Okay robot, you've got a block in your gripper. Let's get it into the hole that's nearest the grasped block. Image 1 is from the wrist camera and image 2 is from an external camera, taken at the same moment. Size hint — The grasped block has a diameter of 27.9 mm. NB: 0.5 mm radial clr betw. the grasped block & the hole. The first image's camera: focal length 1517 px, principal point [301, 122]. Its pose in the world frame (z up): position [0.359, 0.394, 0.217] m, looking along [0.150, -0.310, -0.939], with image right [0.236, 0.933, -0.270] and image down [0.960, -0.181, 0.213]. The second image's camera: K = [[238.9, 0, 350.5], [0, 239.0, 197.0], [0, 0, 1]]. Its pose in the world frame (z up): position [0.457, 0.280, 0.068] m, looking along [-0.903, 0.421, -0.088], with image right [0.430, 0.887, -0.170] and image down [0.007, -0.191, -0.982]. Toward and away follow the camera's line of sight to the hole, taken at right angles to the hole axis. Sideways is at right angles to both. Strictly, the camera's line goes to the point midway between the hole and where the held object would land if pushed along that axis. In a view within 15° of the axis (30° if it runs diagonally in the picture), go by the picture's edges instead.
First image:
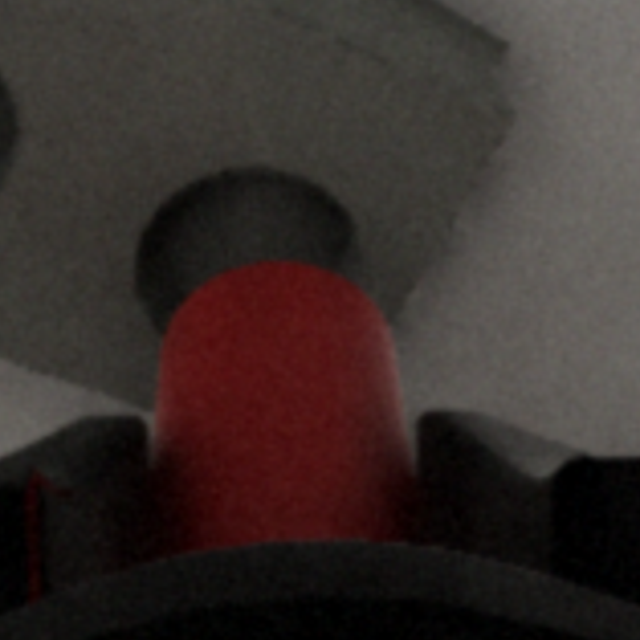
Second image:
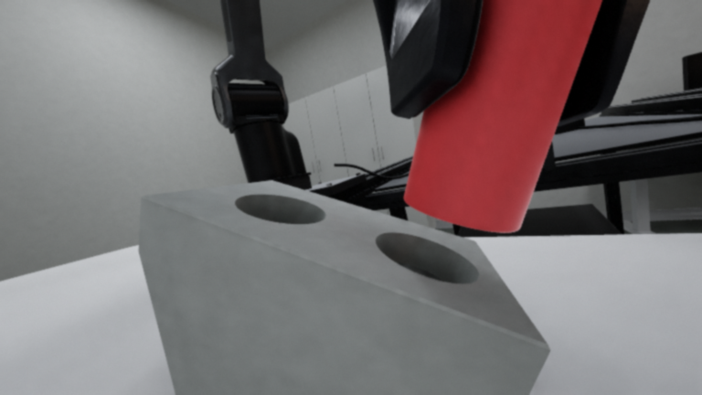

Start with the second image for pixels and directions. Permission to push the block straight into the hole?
No. Swing the block's back end 2 degrees to the right and 3 degrees away from the viewer, pivoting on its leading end. Shift the block 4.3 mm to the left and 1.9 mm away from the viewer. Then push it straight in.
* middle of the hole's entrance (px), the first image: [249, 270]
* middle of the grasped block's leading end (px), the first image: [277, 359]
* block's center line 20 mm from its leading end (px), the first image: [281, 465]
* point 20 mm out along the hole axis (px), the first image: [260, 357]
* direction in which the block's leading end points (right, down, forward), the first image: [-0.03, -0.42, 0.91]
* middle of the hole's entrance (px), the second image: [424, 253]
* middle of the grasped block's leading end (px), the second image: [456, 211]
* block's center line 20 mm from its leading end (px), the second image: [479, 133]
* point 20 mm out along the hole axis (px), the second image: [446, 186]
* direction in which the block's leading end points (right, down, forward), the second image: [-0.17, 0.96, 0.24]
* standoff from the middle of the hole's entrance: 14.5 mm
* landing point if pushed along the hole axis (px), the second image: [439, 261]
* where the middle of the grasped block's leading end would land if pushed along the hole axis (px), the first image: [268, 297]
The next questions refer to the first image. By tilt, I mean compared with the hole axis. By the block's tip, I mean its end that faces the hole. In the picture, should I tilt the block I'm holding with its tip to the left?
Yes
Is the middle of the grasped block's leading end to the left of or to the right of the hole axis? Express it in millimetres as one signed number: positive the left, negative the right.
-1.9
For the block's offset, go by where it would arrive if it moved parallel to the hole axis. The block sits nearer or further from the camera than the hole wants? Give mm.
Further, 4.3 mm.
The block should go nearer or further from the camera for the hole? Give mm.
Nearer, 4.3 mm.
